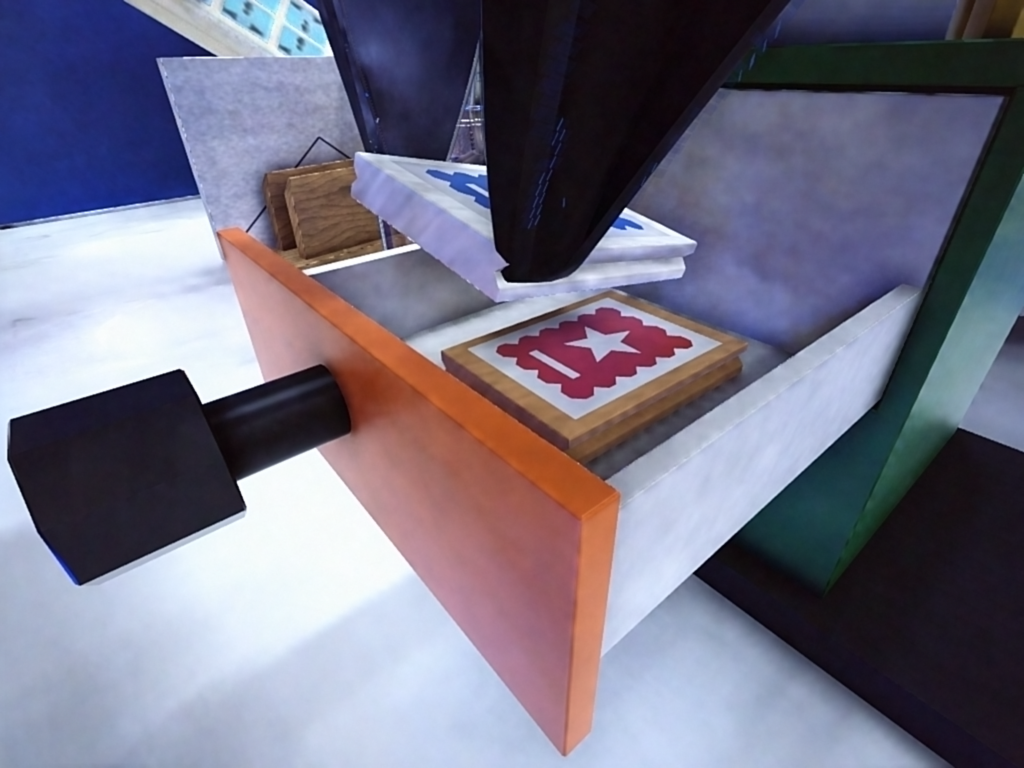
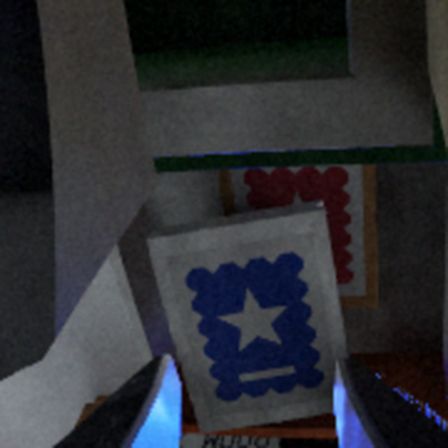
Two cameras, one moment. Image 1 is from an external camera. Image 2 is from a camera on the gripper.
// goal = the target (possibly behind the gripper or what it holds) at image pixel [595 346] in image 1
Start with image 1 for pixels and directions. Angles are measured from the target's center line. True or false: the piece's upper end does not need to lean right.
true

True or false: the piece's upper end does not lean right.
false

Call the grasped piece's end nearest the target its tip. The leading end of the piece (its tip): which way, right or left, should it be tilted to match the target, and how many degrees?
Right, 17°

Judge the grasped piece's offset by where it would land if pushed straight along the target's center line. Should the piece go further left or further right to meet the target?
right
